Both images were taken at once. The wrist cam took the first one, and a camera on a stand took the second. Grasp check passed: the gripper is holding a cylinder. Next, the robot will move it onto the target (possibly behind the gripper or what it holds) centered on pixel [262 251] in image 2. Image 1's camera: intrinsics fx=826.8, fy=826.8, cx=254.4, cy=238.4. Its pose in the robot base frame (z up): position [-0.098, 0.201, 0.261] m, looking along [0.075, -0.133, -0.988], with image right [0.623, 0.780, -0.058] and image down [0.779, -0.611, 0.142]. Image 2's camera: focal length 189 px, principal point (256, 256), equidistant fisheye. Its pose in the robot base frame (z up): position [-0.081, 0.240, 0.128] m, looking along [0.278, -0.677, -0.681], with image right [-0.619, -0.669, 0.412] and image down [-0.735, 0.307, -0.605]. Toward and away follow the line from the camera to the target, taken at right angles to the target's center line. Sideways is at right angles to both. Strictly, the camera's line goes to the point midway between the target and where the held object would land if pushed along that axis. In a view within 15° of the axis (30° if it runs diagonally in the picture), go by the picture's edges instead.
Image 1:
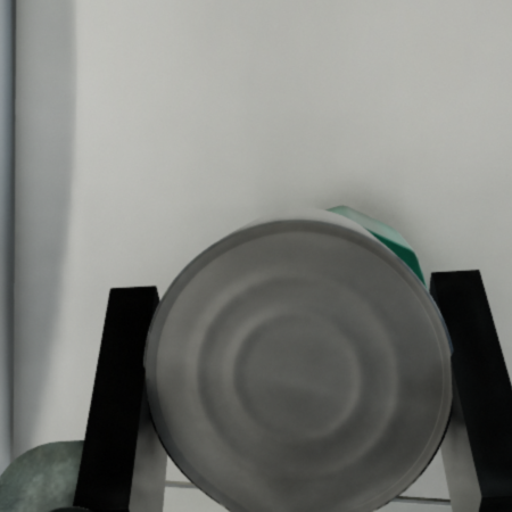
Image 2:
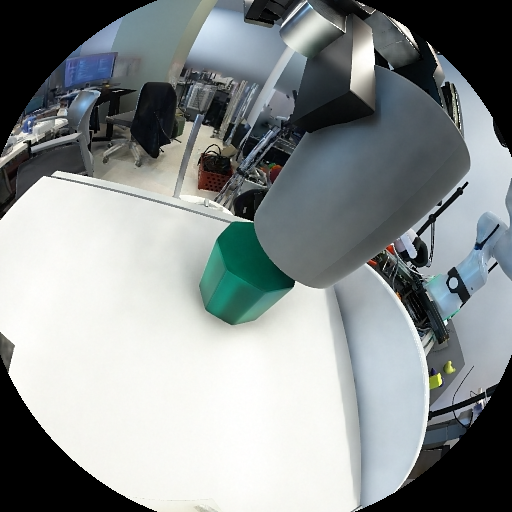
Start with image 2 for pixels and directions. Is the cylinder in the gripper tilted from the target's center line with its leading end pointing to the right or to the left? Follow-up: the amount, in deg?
Left, 3°
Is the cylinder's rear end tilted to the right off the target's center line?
Yes
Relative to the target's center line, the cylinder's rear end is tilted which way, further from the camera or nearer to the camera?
Nearer
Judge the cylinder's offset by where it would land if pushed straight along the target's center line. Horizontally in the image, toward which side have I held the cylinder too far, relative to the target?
The right.
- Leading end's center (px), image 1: (302, 309)
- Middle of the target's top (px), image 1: (345, 311)
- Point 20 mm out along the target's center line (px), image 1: (350, 333)
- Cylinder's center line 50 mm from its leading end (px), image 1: (298, 359)
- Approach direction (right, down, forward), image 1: [0.06, -0.14, 0.99]
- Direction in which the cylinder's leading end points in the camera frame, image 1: [0.07, -0.07, 1.00]
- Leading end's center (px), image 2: (301, 240)
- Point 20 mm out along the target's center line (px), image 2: (285, 218)
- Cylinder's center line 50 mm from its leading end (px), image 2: (392, 141)
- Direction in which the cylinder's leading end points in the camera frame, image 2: [-0.43, 0.54, 0.72]
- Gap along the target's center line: 15.2 mm
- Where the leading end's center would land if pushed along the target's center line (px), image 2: (282, 262)
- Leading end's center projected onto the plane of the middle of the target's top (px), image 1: (302, 294)
